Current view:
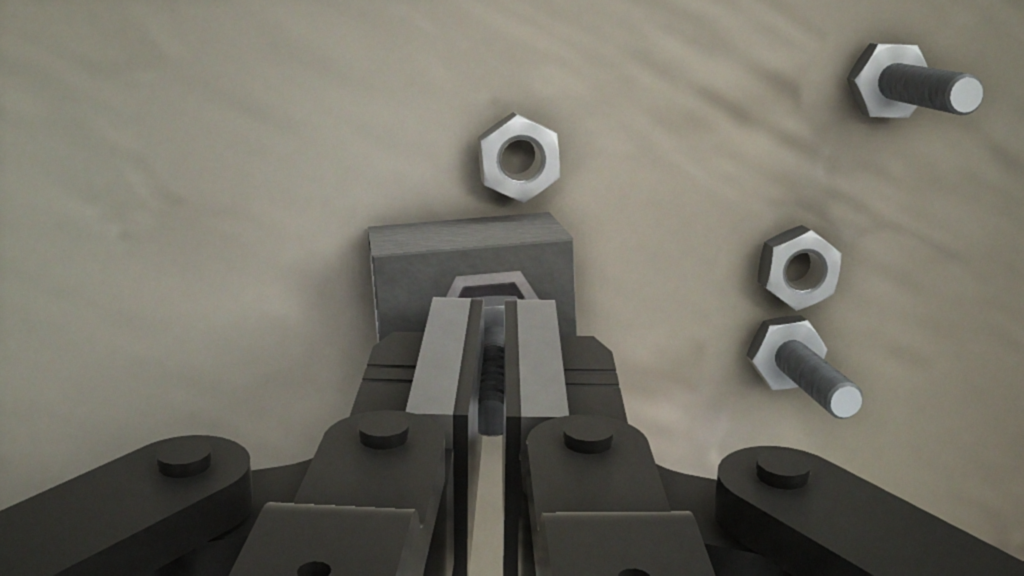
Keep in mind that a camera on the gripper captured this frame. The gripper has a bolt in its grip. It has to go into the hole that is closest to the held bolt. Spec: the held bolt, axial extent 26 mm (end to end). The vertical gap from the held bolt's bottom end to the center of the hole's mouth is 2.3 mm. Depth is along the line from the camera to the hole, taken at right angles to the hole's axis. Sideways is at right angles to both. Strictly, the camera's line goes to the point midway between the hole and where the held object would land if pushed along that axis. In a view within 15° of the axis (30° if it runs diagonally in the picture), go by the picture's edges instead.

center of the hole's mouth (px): [491, 328]
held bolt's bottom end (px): [495, 332]
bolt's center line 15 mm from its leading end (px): [493, 377]
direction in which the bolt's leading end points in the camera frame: [0.01, -0.37, 0.93]
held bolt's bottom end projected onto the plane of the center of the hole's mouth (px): [493, 328]

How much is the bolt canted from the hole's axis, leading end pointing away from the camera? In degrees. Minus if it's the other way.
-3
